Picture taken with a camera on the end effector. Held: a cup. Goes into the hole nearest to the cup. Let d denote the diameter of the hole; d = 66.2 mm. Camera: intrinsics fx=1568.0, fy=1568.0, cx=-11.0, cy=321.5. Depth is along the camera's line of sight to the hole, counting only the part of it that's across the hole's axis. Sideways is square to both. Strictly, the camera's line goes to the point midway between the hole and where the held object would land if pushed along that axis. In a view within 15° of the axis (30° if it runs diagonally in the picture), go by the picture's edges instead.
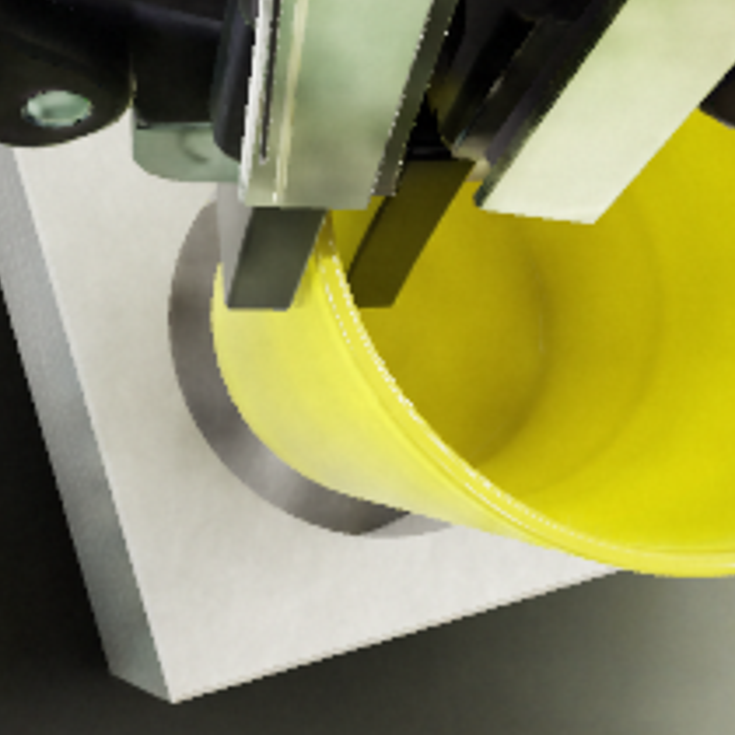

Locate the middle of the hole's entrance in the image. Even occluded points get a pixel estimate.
(378, 324)
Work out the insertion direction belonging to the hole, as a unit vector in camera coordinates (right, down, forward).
[-0.07, 0.15, 0.99]
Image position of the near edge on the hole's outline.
(189, 411)
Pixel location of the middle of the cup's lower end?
(382, 323)
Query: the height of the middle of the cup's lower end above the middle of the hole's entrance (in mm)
2.0 mm
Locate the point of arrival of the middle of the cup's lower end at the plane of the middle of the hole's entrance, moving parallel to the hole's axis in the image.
(378, 325)
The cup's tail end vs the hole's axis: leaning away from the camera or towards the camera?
away
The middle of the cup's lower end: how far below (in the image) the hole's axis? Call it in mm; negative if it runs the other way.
0.2
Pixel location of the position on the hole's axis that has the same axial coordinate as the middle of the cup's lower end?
(382, 322)
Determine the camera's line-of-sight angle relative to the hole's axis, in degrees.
20°
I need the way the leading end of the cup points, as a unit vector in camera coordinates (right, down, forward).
[-0.12, 0.17, 0.98]
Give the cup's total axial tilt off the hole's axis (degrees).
3°
